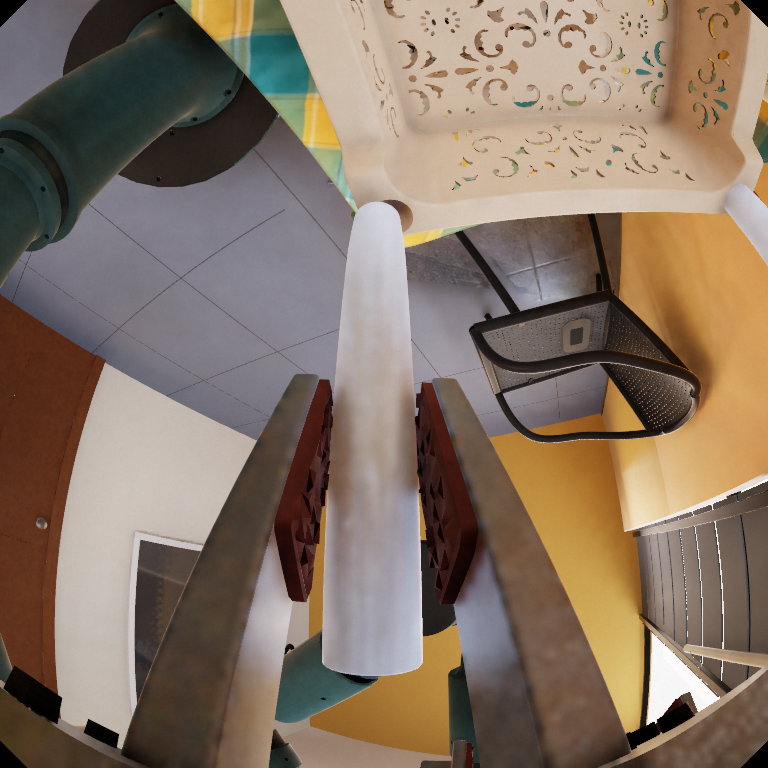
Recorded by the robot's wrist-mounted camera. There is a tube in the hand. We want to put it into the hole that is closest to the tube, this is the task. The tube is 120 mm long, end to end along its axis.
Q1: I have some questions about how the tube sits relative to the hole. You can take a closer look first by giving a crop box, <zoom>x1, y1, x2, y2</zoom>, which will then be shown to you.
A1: <zoom>250, 130, 490, 370</zoom>
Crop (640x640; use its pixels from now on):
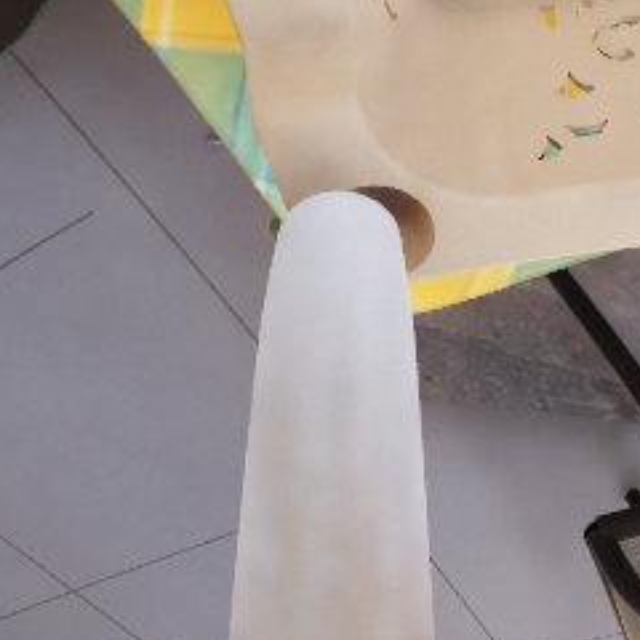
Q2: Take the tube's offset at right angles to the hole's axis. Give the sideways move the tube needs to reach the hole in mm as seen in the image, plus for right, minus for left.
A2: +4.5 mm
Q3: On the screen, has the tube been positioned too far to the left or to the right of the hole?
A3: It has been positioned too far to the left.
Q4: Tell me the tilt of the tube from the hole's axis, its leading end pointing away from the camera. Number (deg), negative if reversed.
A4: 1
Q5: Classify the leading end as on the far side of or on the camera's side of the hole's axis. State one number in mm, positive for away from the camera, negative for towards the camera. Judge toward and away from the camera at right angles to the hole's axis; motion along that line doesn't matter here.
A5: -4.9
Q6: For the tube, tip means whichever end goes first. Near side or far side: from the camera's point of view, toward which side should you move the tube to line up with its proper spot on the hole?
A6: Far side
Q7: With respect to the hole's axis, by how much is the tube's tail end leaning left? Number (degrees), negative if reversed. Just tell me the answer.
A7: 0
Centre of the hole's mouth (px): [373, 235]
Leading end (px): [339, 239]
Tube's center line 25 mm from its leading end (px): [336, 370]
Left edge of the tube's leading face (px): [277, 240]
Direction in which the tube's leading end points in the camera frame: [0.00, -0.87, 0.50]
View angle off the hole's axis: 35 deg
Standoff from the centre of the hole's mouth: 8.0 mm
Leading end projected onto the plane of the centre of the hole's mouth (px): [339, 205]
